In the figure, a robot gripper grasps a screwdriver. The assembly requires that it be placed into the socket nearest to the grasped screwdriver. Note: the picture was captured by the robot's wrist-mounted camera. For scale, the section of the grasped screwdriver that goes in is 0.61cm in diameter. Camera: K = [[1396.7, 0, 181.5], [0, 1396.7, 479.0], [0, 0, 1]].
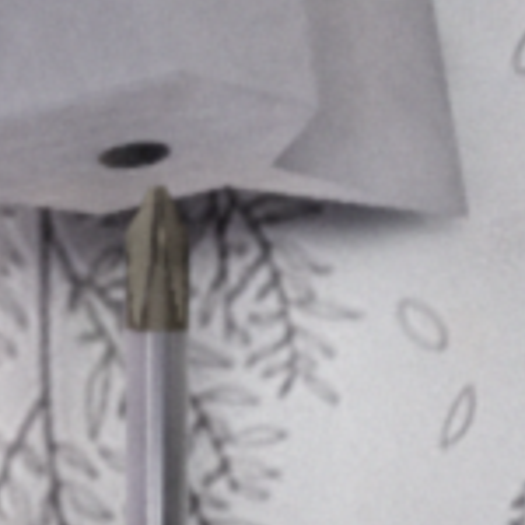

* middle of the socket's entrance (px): (134,155)
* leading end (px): (157,186)
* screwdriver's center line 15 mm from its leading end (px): (157,347)
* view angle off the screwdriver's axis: 88 deg
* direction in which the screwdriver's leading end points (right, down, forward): [0.01, -0.98, -0.18]
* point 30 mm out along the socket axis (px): (178,462)
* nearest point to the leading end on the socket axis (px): (140,199)
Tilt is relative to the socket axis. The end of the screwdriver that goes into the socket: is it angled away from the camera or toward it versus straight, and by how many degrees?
Toward the camera, 16°
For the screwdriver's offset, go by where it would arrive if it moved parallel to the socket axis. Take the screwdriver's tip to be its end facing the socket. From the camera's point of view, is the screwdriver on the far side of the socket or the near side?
The near side
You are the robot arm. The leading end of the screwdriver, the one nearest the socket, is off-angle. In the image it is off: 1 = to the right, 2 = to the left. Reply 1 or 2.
1
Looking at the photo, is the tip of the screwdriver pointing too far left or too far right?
It's pointing too far right.
